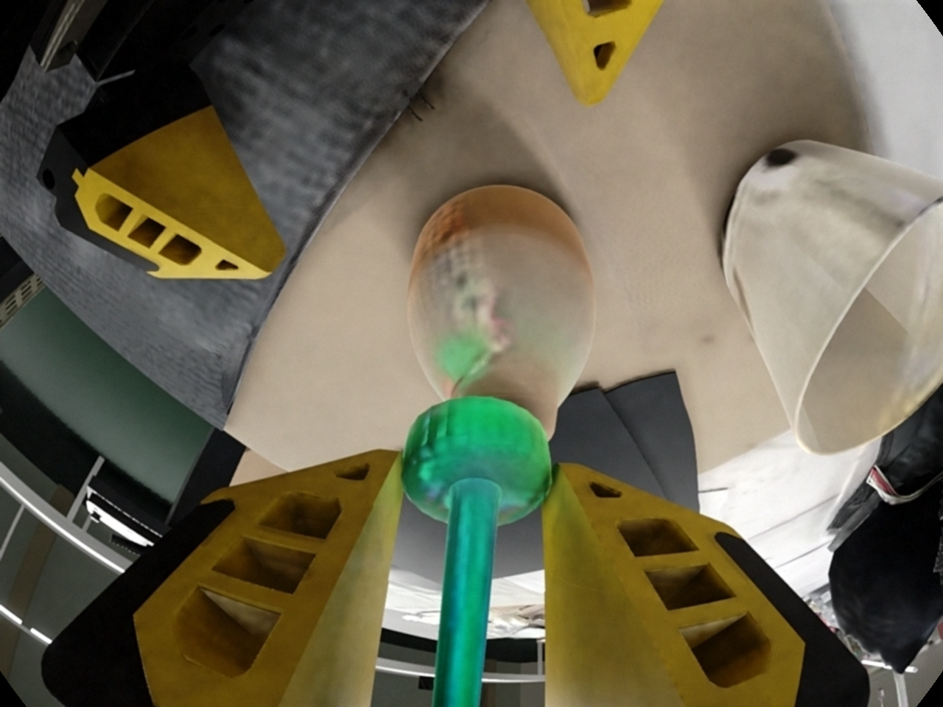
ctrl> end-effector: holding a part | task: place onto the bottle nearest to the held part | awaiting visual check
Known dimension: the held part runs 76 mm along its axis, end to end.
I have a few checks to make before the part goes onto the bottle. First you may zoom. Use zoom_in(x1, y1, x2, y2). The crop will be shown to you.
zoom_in(260, 207, 760, 707)
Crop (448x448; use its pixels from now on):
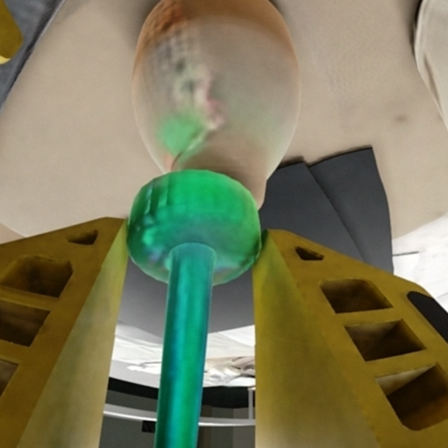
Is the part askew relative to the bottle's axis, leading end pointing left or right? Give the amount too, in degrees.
Left, 1 degree
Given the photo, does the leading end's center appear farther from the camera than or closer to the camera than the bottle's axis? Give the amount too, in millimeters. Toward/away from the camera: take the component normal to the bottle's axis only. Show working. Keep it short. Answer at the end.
Leading end at (194, 216), bottle at (219, 200)
Gap along the axis ≈ 6.9 mm
Pushed straight on, it lands at (195, 194)
Its miss has a component of 5.0 px closer to the camera
Scale that way ≈ 2.32 px/mm
Offset = 5.0 / 2.32 = 2.2 mm
Final answer: Closer, 2.2 mm
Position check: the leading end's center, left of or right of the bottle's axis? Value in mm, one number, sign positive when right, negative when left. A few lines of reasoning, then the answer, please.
Leading end at (194, 216), bottle at (219, 200)
Gap along the axis ≈ 6.9 mm
Pushed straight on, it lands at (195, 194)
Its miss has a component of 24.4 px left
Scale that way ≈ 3.75 px/mm
Offset = 24.4 / 3.75 = 6.5 mm
Final answer: -6.5
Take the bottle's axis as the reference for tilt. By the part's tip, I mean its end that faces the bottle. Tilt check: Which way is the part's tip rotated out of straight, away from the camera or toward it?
The tip is rotated 7° away from the camera.
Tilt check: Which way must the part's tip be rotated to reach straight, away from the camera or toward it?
The tip must be rotated 7° toward the camera.
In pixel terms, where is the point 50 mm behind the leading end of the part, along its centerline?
(186, 421)
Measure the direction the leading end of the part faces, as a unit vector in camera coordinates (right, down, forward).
[0.04, -0.55, 0.83]
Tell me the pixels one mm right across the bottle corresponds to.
3.7
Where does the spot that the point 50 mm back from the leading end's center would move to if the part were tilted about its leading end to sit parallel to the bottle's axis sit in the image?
(182, 424)
